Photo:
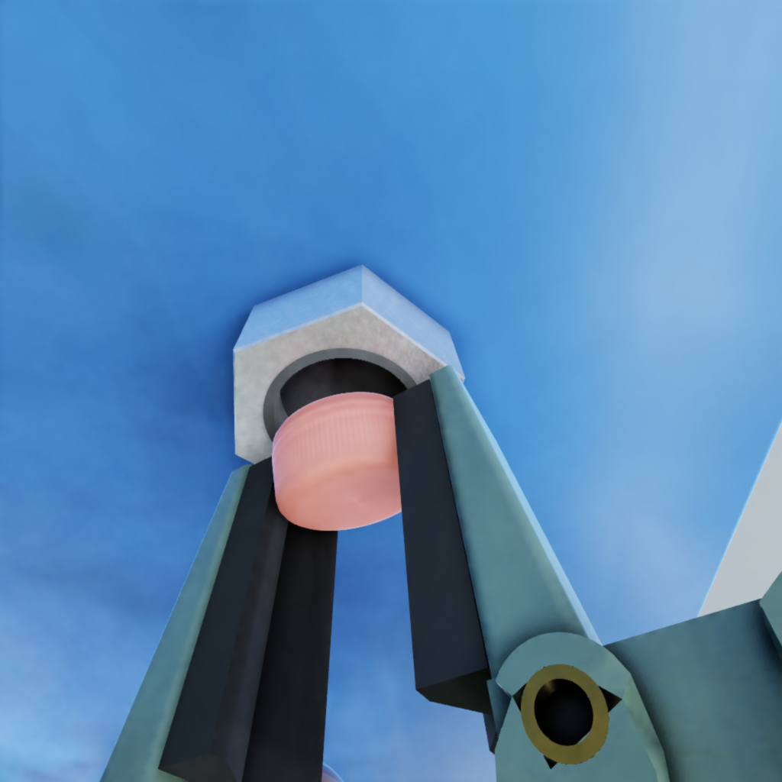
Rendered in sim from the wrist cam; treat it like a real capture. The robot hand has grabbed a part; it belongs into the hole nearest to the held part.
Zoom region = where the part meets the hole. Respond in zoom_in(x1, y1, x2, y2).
zoom_in(180, 230, 470, 520)
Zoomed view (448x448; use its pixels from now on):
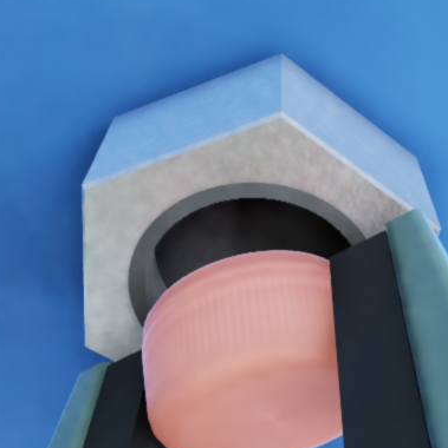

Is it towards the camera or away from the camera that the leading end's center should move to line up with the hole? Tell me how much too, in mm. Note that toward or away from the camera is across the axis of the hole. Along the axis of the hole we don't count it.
away, 2 mm

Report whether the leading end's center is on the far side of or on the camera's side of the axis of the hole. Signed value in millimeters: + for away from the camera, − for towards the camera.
-2
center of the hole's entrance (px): (255, 292)
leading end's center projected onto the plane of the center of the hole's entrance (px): (254, 279)
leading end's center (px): (253, 313)
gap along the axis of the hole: 7 mm
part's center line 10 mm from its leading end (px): (267, 382)

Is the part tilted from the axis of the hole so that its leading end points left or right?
left
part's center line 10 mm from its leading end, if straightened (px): (250, 367)
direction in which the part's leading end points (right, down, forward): [-0.24, -0.77, 0.59]

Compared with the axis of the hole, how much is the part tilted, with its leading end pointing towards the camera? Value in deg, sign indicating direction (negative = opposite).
17
